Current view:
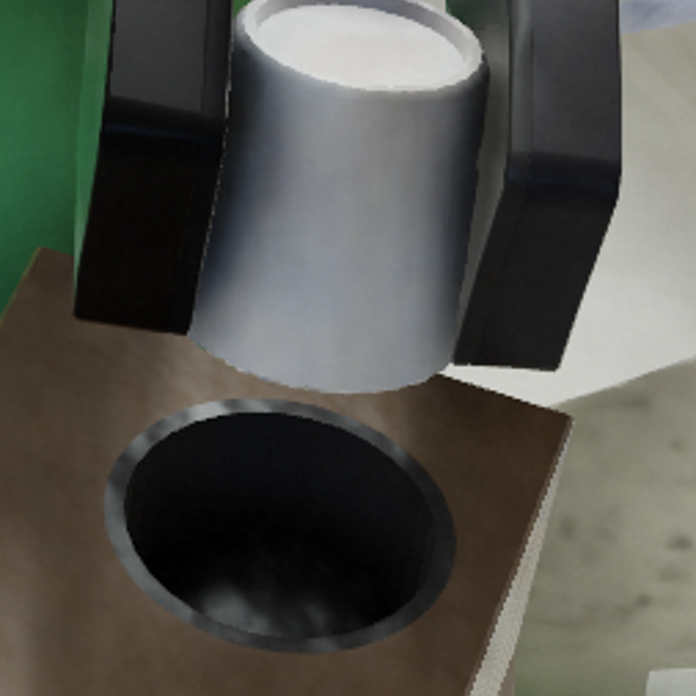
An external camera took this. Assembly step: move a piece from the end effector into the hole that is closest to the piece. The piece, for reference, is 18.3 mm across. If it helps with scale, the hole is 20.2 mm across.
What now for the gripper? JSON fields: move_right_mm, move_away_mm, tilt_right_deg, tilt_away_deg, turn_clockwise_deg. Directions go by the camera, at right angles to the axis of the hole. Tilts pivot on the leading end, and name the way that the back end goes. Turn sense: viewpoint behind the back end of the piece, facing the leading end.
{"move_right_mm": 0.3, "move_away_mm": 0.2, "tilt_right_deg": 2, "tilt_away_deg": -15, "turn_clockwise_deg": 0}
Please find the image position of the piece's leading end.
(314, 322)
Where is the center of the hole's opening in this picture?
(281, 522)
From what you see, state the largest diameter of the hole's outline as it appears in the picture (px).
317
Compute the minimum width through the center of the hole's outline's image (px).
221
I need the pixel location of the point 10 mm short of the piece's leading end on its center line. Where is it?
(338, 177)
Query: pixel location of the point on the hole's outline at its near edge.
(258, 636)
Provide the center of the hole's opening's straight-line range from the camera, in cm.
28.9 cm
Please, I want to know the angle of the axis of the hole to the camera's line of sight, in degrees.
44
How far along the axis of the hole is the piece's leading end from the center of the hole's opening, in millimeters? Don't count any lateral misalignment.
18 mm
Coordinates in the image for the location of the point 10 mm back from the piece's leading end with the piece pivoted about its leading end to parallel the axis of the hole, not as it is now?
(338, 203)
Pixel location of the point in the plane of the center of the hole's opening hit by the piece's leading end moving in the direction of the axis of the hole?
(275, 523)
